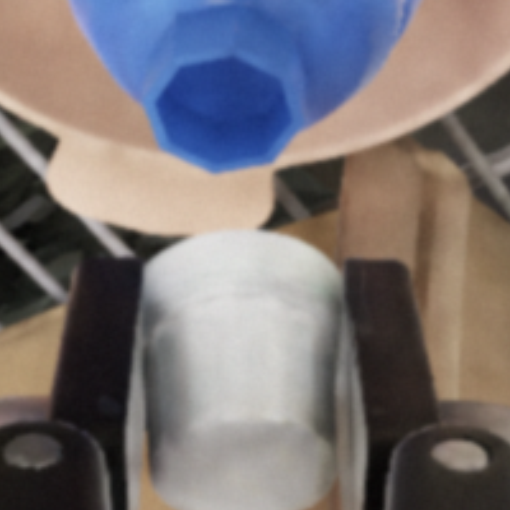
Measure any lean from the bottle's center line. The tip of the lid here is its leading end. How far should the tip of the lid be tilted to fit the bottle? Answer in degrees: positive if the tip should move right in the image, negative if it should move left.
+4°
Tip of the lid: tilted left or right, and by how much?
Left by 4°
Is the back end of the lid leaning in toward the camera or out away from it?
away
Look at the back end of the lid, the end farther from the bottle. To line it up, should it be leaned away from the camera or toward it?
Toward it
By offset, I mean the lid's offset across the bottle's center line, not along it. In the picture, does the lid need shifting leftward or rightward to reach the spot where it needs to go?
It needs shifting leftward.
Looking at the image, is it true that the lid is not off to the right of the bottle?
No
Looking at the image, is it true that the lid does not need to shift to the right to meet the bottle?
Yes
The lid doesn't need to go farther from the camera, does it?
No, it doesn't.
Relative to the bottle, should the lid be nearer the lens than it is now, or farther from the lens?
Nearer
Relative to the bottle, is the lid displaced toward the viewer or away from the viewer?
Away from the viewer
